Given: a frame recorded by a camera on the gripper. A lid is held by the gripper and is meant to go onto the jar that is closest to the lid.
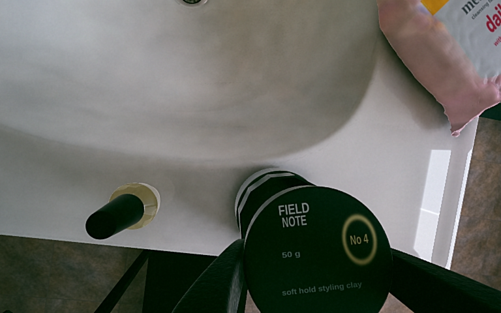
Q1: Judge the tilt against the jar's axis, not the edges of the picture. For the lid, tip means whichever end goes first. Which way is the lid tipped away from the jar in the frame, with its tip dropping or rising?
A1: dropping
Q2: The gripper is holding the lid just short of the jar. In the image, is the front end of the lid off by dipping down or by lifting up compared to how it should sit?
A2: down
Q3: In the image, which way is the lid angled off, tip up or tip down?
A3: Tip down
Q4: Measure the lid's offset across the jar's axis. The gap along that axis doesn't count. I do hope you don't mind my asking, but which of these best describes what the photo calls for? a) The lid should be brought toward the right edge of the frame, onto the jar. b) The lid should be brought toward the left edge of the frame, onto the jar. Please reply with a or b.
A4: b
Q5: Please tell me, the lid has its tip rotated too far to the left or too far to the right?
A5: Too far to the right.
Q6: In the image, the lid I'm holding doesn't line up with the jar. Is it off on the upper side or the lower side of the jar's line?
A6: lower
